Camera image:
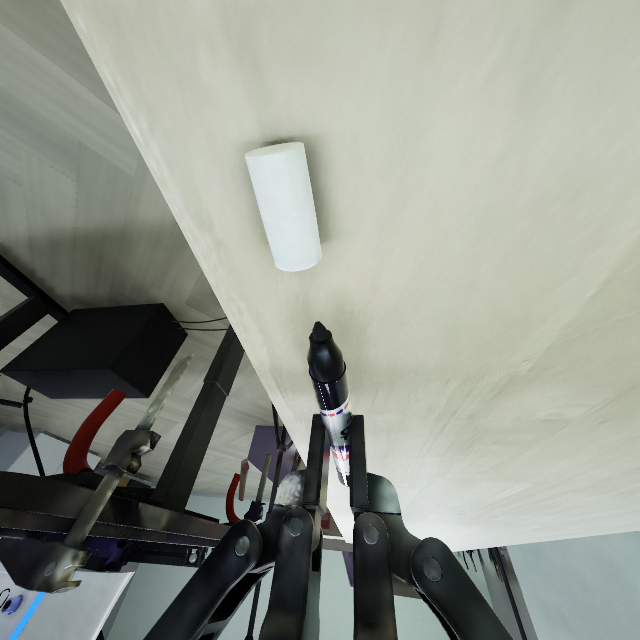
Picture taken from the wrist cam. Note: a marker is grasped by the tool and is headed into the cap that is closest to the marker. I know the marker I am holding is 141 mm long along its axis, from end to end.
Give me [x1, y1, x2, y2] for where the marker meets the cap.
[240, 210, 420, 390]
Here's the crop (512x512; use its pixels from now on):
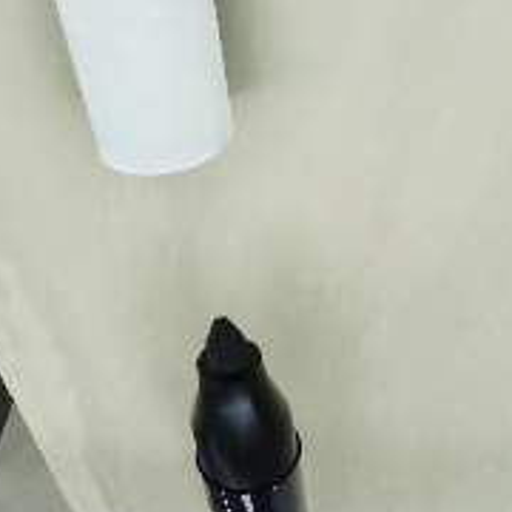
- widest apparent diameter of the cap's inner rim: 131 px
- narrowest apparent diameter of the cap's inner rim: 64 px
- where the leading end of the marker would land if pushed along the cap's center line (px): [193, 183]
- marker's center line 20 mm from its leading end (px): [244, 433]
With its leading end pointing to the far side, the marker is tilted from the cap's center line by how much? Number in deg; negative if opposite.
5
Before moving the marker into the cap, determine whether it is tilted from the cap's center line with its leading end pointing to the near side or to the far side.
far side
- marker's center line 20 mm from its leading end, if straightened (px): [241, 423]
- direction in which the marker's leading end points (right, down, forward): [-0.15, -0.77, -0.62]
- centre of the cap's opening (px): [166, 137]
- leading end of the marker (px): [220, 319]
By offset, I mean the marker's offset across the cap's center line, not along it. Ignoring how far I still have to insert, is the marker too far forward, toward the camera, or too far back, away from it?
It's too far forward.
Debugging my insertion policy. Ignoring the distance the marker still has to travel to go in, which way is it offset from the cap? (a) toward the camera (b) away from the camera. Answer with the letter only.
a
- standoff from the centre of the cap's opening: 0.018 m
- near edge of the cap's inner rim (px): [172, 171]
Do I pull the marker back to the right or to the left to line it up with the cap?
left
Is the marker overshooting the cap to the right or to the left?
right
